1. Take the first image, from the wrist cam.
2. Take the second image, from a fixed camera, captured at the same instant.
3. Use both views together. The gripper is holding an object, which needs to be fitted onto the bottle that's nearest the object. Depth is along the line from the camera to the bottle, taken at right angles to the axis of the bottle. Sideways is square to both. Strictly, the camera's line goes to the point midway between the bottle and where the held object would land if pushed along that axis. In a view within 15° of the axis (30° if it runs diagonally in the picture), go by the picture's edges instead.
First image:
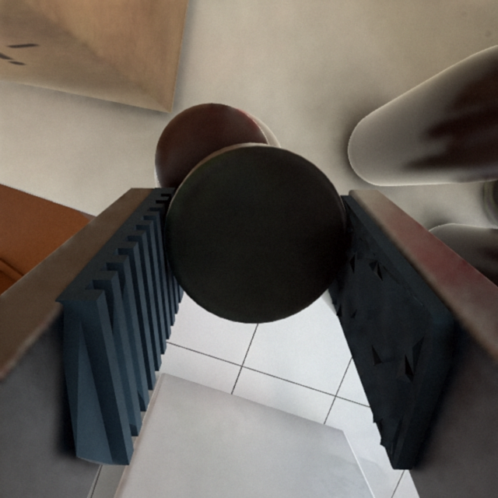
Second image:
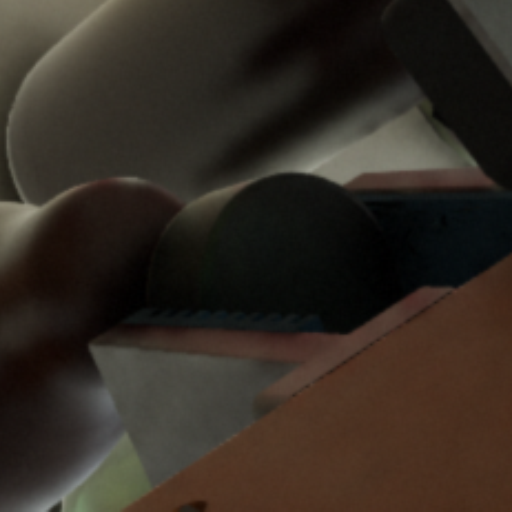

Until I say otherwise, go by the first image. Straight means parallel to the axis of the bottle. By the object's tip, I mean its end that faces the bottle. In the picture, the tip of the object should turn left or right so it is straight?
right
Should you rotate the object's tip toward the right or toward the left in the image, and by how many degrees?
Toward the right, 3°
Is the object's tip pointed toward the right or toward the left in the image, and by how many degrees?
Toward the left, 3°
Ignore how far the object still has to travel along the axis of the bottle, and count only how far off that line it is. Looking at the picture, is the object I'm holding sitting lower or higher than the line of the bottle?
lower
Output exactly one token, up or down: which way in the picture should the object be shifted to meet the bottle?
up
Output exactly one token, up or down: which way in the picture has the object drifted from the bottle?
down
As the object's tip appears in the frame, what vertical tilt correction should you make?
Tip tilted down
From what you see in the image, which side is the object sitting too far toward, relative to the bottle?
The right
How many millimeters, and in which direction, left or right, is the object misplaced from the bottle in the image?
8.0 mm, right
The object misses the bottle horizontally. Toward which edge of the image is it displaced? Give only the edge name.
right
